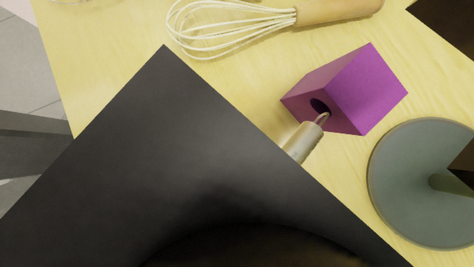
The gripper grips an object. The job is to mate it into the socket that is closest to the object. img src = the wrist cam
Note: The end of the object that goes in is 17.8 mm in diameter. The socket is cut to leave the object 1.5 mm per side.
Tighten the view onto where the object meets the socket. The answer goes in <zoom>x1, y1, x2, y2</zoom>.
<zoom>240, 60, 360, 180</zoom>
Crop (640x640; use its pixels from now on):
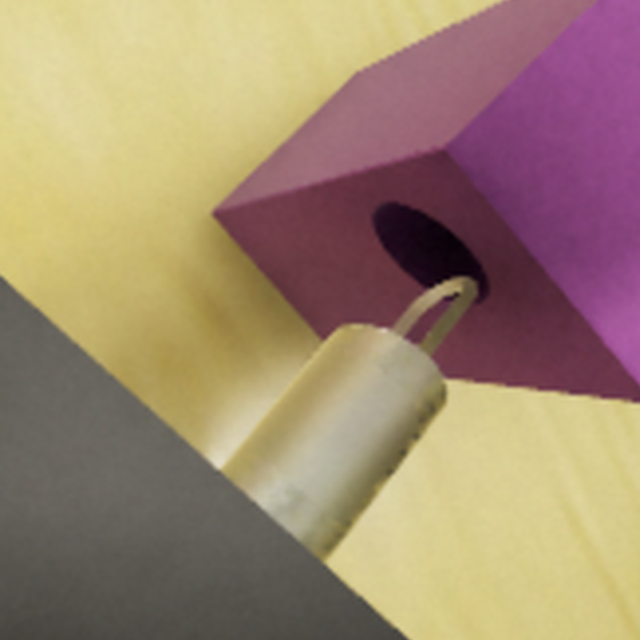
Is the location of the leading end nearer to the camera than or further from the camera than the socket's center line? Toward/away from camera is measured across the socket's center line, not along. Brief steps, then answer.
Leading end at (458, 280), socket at (428, 254)
Gap along the axis ≈ 1.6 mm
Pushed straight in, it lands at (466, 272)
Its miss has a component of 11.3 px nearer to the camera
Scale that way ≈ 3.0 px/mm
Offset = 11.3 / 3.0 = 3.8 mm
So: nearer
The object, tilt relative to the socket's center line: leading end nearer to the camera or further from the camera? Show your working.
If it were straight, the object would be seen about 66° from end-on
It's seen about 53° from end-on
Its back end leans 66 - 53 = 13° nearer to the camera, so its leading end points further from the camera
So: further
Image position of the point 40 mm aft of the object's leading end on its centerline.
(300, 480)
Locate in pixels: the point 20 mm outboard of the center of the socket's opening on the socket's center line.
(332, 347)
